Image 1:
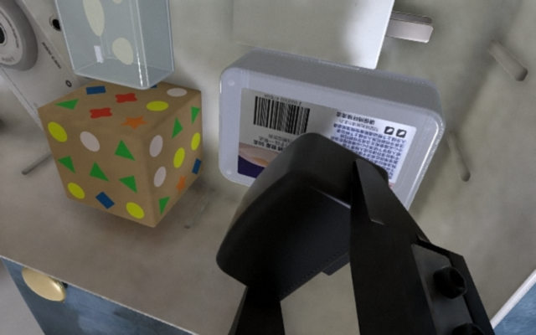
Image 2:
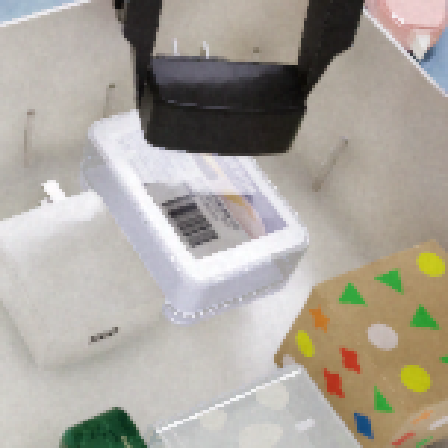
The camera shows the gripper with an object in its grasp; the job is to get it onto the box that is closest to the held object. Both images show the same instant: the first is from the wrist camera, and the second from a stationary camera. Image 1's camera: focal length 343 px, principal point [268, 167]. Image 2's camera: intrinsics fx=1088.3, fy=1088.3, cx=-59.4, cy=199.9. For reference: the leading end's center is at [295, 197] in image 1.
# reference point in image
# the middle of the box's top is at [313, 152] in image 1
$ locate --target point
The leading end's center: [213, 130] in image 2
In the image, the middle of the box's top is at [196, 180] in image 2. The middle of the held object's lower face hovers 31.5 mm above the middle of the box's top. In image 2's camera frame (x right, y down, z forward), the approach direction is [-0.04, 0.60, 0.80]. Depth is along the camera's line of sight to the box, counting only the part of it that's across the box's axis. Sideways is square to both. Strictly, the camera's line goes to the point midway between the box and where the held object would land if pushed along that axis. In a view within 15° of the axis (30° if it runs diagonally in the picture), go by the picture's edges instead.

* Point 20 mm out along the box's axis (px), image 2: [207, 149]

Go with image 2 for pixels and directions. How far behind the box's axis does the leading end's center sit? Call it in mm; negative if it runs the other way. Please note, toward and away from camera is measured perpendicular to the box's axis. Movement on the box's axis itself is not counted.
+0.3

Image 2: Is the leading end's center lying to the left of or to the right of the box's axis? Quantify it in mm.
0.6 mm left
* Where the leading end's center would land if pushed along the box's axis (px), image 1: [314, 152]
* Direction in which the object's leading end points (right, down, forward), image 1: [0.24, -0.60, 0.76]
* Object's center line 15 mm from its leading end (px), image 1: [287, 228]
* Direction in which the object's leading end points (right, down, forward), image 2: [-0.05, 0.68, 0.73]

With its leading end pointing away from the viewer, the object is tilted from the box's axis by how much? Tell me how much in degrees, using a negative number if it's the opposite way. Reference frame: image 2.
-5.4
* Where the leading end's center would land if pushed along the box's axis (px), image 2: [195, 179]

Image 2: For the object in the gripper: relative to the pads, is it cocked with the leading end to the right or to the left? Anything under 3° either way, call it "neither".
neither
